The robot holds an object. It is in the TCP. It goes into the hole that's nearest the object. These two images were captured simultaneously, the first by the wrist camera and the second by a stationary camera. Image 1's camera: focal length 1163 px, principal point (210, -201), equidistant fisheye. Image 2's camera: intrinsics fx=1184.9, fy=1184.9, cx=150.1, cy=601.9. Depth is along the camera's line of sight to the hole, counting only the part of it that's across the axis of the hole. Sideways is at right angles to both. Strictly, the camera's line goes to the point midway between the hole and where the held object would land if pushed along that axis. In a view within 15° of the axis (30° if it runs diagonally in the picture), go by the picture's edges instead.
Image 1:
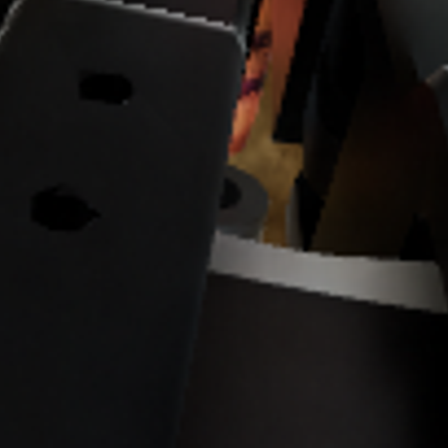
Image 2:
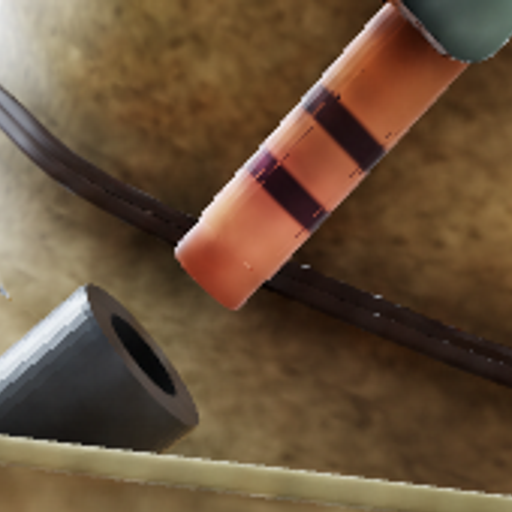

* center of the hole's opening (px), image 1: (206, 189)
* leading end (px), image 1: (216, 139)
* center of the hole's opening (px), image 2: (143, 355)
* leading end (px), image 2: (203, 282)
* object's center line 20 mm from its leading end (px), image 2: (368, 99)
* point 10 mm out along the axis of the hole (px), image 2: (230, 284)
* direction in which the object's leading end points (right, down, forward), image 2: [-0.66, 0.65, 0.38]
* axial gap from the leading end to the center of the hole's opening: 8.2 mm
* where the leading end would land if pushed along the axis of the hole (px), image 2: (132, 341)
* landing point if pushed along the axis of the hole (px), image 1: (204, 195)

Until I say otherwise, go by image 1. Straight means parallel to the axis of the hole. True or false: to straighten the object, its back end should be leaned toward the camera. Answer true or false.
false

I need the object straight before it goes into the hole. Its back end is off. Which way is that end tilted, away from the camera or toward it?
Toward the camera.

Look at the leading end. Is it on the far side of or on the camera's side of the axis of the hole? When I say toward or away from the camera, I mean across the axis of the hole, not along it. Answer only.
camera's side
